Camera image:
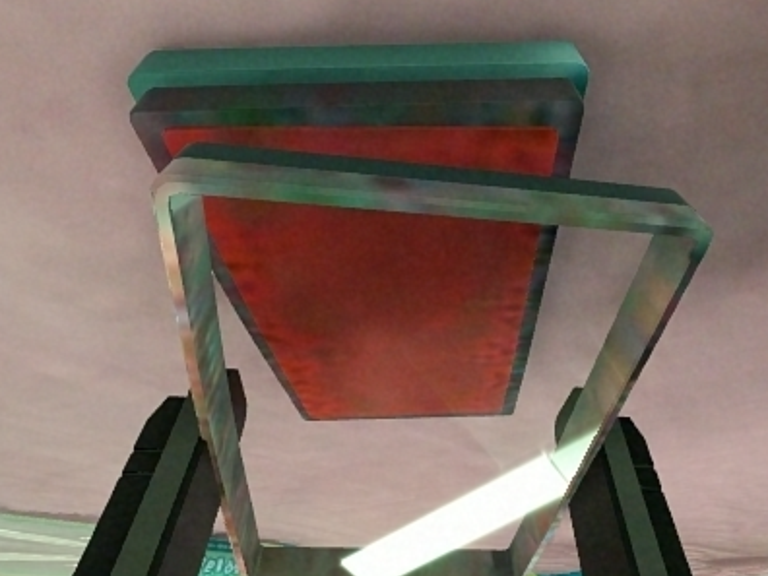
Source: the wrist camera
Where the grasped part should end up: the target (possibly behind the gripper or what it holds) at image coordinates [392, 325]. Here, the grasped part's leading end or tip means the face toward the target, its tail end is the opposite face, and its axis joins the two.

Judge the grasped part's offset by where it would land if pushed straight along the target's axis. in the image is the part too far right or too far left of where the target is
too far right
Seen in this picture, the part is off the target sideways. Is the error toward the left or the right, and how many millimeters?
Toward the right, 4.2 mm
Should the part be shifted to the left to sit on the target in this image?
Yes
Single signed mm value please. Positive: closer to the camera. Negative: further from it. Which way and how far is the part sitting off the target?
-6.0
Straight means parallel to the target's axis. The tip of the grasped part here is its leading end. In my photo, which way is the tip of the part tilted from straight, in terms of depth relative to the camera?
Away from the camera
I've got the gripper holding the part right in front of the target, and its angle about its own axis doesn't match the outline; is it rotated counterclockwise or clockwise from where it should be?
It's rotated 8° clockwise from where it should be.
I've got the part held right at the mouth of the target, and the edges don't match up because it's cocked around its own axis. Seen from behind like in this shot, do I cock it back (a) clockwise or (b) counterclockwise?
b
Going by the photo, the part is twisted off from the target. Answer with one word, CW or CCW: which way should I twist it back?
CCW
